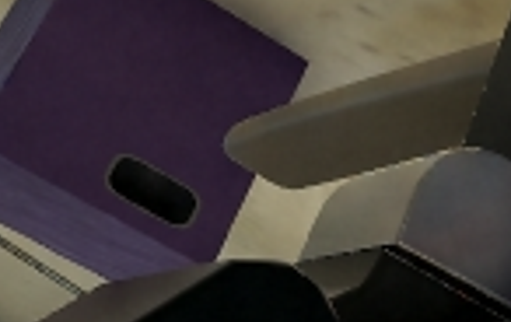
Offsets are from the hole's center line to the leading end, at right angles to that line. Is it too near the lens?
No
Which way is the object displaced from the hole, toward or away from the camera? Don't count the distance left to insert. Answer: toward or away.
away
